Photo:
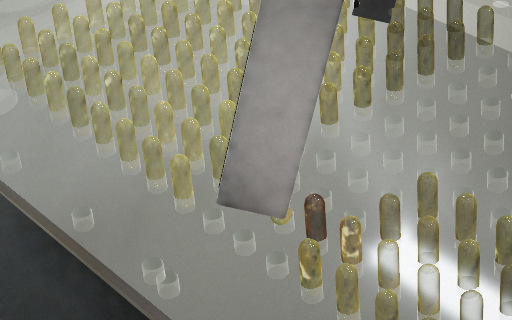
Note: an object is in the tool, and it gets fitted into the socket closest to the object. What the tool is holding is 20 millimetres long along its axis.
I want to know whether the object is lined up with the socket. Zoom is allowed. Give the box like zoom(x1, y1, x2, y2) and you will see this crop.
zoom(220, 170, 320, 270)
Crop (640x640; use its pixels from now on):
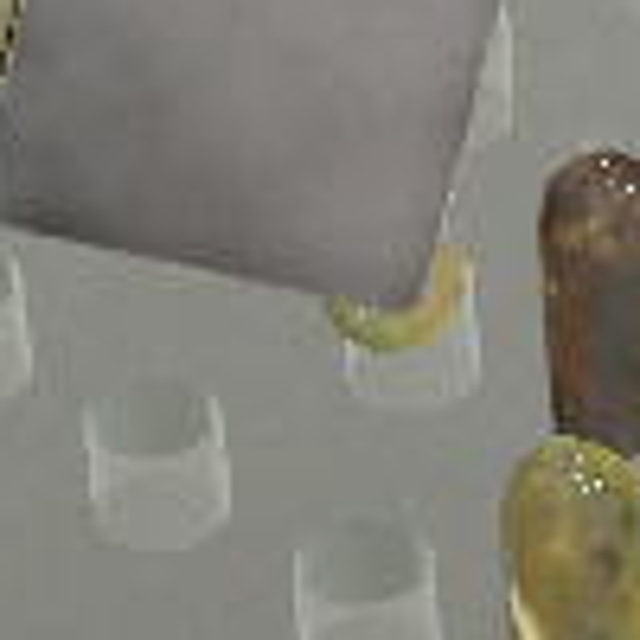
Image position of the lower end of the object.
(392, 340)
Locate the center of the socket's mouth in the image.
(362, 562)
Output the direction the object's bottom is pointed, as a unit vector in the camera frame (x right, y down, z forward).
[0.11, 0.83, 0.54]
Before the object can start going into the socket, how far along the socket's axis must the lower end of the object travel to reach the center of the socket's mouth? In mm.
12.9 mm
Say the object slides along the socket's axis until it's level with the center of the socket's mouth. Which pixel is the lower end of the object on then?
(412, 570)
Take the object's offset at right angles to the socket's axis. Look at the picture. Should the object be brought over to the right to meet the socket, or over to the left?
left
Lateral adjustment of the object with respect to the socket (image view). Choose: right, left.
Left
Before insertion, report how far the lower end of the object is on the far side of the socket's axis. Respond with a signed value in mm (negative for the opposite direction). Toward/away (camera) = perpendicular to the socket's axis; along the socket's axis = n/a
-0.9
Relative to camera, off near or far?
Near
